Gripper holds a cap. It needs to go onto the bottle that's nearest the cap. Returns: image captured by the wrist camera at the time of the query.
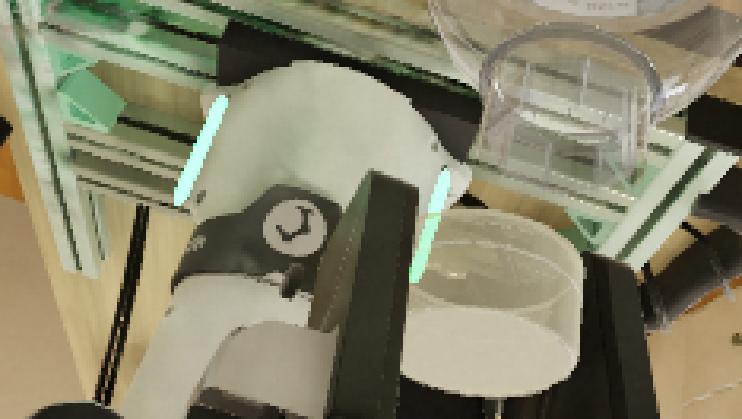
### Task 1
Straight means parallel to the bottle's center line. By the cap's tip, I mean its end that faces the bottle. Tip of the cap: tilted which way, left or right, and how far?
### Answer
5° to the left
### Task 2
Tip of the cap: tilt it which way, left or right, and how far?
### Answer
5° to the right
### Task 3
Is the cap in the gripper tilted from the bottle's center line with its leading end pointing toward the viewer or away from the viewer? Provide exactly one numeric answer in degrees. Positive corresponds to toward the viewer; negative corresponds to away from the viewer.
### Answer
-1
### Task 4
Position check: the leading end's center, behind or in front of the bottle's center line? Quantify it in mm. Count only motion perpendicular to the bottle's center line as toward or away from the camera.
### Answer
5 mm behind
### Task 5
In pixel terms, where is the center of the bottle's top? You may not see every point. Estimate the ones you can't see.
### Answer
(560, 152)
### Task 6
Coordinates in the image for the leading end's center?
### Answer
(483, 265)
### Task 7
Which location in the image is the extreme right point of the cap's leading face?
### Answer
(583, 278)
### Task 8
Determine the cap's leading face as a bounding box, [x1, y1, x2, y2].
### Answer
[384, 208, 583, 314]
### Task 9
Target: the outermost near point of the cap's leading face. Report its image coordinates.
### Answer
(490, 209)
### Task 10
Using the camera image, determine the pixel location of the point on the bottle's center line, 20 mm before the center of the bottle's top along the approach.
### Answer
(541, 273)
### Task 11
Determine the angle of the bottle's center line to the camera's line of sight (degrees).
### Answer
53
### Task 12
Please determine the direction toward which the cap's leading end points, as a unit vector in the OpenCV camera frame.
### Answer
[0.12, -0.74, 0.66]
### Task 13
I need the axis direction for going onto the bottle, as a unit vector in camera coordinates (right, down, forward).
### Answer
[0.21, -0.74, 0.64]
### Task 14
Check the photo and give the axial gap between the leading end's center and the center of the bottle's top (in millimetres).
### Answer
18
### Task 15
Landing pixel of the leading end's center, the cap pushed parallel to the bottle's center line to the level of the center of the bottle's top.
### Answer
(504, 164)
